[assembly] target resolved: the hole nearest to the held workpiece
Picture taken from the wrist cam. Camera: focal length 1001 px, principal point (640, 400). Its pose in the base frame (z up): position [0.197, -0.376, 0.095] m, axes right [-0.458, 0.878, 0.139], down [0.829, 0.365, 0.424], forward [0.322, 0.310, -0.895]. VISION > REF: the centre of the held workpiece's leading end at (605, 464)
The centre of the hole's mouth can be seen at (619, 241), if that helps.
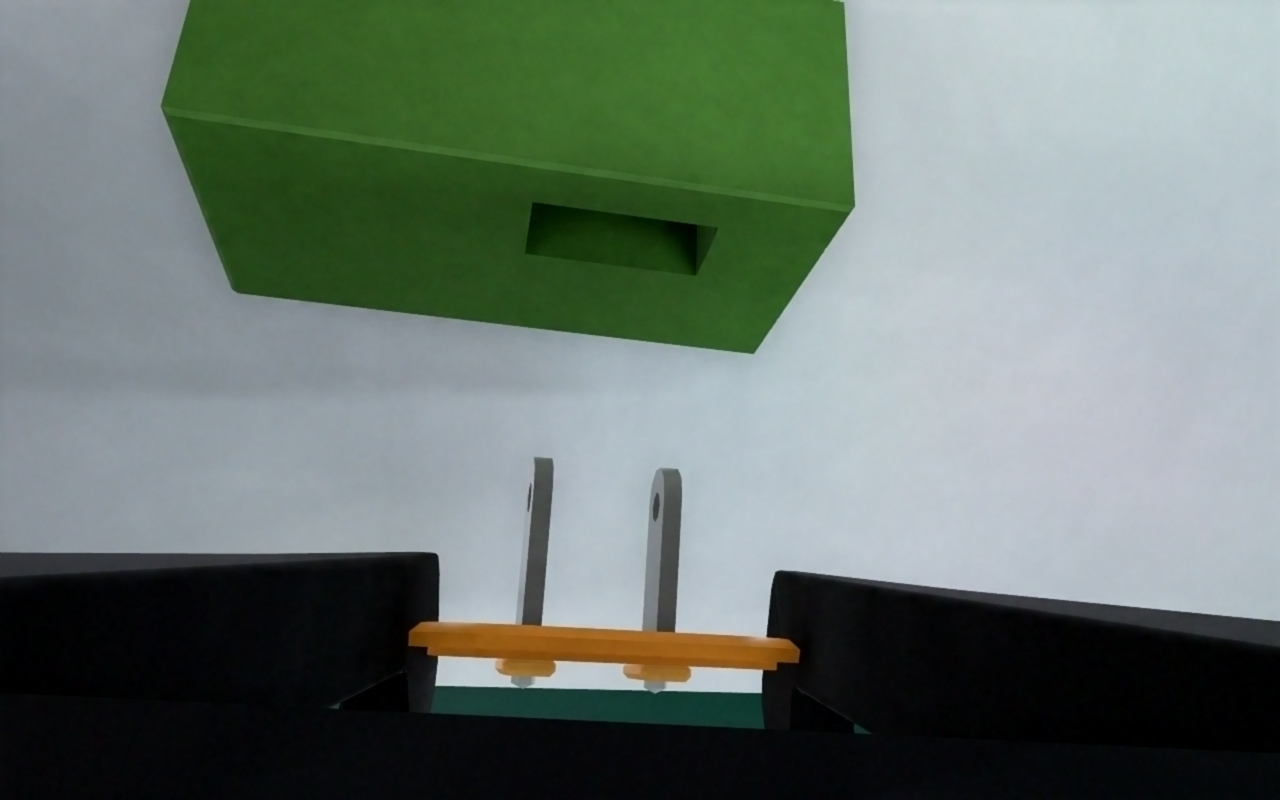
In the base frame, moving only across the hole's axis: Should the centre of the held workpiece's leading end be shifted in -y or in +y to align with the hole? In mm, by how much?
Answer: 4 mm -y

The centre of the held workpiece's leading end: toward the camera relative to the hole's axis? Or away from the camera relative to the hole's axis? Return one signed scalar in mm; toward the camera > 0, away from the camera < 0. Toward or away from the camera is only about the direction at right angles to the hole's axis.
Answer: -10

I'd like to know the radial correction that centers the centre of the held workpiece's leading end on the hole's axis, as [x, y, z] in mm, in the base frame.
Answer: [-6.6, -3.8, 6.9]

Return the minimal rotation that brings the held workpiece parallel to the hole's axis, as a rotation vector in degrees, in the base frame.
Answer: [4, -7, -1]

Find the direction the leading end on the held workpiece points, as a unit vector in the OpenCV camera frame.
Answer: [0.04, -0.97, 0.25]

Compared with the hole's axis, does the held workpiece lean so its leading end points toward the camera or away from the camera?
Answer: toward

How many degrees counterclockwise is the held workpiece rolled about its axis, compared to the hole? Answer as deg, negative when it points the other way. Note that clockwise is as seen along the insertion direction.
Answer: -2

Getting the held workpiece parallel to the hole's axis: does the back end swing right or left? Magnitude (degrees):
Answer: 0°

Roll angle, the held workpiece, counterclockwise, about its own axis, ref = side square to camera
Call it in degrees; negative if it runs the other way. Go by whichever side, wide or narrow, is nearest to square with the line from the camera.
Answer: -10

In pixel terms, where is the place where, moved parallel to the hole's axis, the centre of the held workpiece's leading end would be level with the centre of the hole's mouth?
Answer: (614, 293)

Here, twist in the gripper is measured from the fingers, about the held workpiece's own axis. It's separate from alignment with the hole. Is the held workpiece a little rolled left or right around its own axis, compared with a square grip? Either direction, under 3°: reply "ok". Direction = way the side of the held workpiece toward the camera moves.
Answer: right

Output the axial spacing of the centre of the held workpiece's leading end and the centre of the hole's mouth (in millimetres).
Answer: 19

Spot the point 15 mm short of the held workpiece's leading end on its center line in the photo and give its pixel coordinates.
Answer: (597, 623)
